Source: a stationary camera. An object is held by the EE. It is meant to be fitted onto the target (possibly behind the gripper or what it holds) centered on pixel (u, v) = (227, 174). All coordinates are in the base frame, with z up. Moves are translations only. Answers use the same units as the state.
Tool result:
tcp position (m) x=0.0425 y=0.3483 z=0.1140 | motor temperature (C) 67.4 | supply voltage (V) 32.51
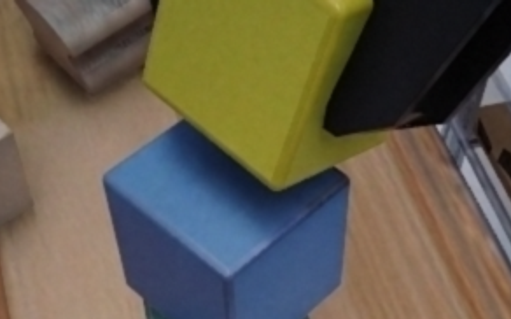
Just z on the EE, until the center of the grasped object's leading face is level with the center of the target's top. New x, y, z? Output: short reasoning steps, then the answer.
Now at x=0.0425 y=0.3483 z=0.1140
Move by x=0.0000 y=0.0000 z=-0.0076
x: 0.0425 + 0.0000 = 0.0425
y: 0.3483 + 0.0000 = 0.3483
z: 0.1140 - 0.0076 = 0.1064
Answer: x=0.0425 y=0.3483 z=0.1064

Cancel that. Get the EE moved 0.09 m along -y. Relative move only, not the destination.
x=0.0000 y=-0.0900 z=0.0000
